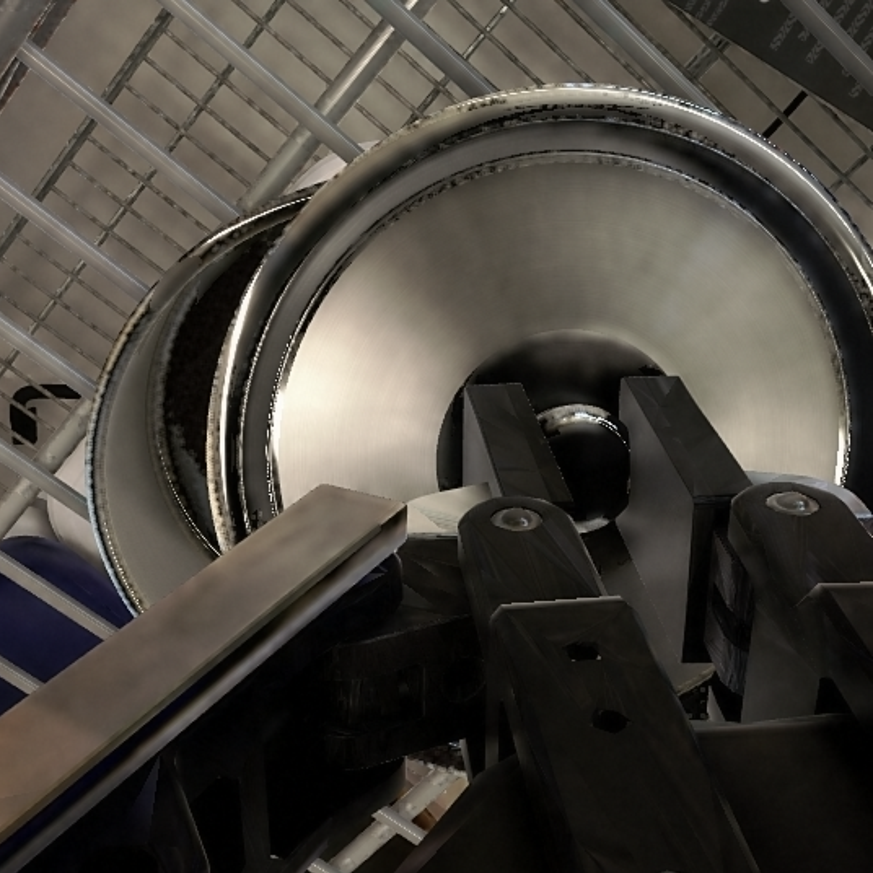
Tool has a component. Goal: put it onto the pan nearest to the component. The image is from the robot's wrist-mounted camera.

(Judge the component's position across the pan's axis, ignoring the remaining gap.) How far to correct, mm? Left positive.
23.4 mm

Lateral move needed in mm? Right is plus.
-23.4 mm

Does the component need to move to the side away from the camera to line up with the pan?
Yes

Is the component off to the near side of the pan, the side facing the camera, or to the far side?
near

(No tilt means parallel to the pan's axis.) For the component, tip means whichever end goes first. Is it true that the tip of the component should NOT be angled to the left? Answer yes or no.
yes

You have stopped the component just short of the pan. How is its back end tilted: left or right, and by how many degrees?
Right, 5°

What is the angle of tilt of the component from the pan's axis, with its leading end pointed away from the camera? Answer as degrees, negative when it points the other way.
15

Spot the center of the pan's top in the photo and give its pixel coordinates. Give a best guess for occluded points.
(404, 500)

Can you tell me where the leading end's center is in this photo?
(558, 453)

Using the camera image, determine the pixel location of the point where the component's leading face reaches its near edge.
(501, 146)

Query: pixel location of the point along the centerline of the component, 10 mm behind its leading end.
(573, 467)

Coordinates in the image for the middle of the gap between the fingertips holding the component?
(567, 451)

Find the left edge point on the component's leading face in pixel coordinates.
(263, 513)

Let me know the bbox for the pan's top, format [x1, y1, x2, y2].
[86, 182, 727, 750]

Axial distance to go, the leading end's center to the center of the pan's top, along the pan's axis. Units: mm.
11.0 mm

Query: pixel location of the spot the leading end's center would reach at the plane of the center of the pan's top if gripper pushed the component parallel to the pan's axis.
(548, 421)

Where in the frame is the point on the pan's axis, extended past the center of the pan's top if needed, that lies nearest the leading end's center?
(406, 536)
